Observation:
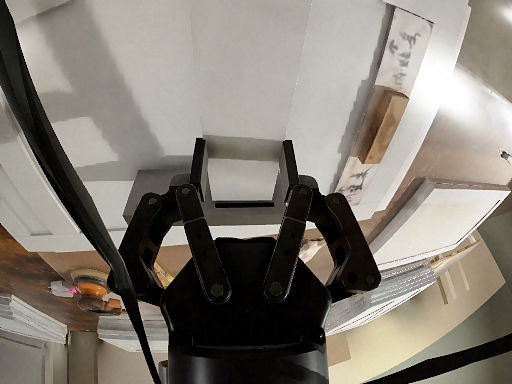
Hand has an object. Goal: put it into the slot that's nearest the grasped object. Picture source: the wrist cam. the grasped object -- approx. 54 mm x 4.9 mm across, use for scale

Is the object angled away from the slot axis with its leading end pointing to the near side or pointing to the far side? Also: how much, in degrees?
Far side, 9.0°
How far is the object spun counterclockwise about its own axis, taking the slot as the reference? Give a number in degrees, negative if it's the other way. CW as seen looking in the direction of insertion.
-1.1
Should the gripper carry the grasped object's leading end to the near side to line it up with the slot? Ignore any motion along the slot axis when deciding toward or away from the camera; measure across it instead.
Yes
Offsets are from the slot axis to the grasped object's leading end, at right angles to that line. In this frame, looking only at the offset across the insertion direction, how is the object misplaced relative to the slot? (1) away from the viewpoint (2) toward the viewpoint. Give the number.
1
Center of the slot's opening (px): (244, 205)
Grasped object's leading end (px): (242, 198)
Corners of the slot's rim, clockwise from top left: (214, 203), (274, 202), (274, 206), (214, 208)
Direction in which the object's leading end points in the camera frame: [-0.06, 0.55, 0.83]
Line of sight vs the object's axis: 32.2°
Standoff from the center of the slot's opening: 4.2 mm
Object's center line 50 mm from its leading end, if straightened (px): (243, 155)
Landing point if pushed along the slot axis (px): (242, 201)
